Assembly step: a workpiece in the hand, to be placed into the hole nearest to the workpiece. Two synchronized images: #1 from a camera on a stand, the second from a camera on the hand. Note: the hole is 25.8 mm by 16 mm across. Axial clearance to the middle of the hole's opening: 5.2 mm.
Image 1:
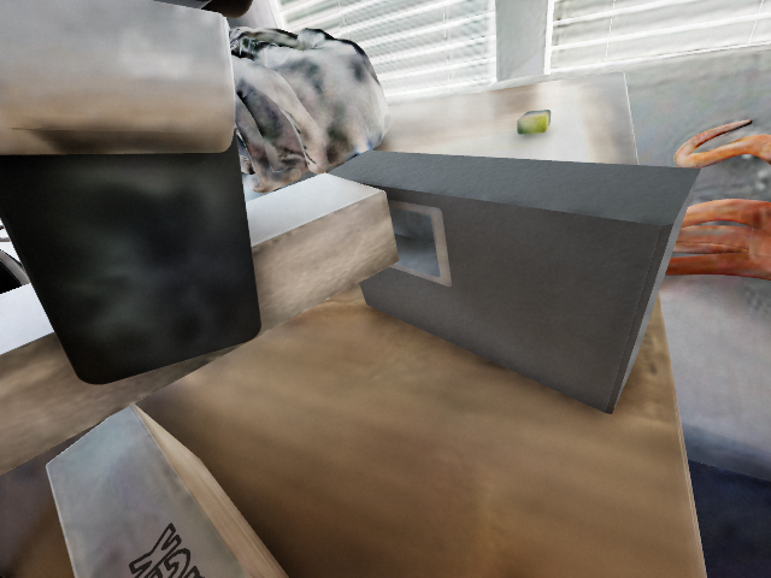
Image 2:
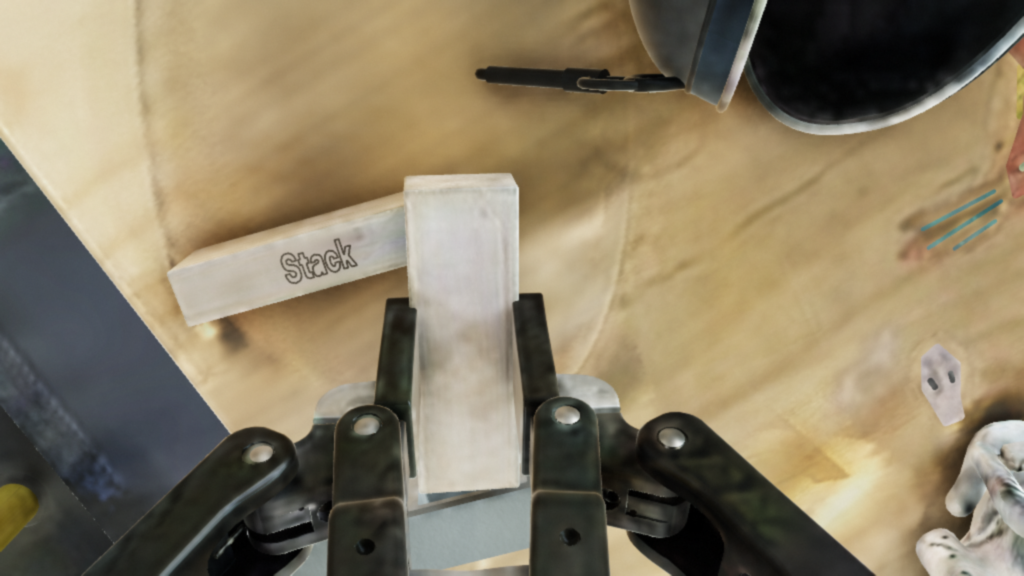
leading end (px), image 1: [360, 213]
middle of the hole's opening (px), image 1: [390, 236]
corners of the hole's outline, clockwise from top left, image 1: [344, 198], [430, 214], [440, 278], [361, 252]
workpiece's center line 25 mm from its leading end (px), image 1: [248, 264]
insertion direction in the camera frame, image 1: [0.65, -0.58, 0.49]
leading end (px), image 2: [468, 475]
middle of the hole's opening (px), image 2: [466, 477]
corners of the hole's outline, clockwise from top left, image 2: [419, 474], [511, 451], [516, 481], [417, 505]
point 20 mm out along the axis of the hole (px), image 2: [447, 410]
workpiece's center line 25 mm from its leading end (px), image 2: [465, 385]
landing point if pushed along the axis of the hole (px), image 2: [473, 492]
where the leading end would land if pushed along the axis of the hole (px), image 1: [377, 202]
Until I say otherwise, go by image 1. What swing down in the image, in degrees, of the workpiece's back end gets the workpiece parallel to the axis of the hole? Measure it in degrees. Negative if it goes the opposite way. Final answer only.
10
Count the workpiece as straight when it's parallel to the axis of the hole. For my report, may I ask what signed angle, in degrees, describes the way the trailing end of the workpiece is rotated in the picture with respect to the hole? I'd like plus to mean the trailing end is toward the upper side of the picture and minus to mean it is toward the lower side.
+10°
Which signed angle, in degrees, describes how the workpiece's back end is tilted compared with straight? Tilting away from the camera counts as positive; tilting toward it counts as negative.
+8°
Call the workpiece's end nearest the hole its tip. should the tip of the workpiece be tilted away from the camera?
yes
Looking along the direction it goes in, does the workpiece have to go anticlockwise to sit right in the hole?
No
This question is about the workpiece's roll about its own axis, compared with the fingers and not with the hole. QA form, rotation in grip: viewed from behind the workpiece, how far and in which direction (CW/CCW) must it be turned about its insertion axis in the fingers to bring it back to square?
3° CW
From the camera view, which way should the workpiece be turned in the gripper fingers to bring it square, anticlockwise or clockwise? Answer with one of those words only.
clockwise
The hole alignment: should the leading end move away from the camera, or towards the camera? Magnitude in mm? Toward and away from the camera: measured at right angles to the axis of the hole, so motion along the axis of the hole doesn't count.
3.4 mm away
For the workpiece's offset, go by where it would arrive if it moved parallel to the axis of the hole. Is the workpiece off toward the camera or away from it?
toward
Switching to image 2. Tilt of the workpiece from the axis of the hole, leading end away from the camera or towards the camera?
away
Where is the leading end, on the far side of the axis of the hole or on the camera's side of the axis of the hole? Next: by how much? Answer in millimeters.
8.6 mm to the camera's side
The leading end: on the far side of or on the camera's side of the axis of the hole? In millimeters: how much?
8.6 mm to the camera's side
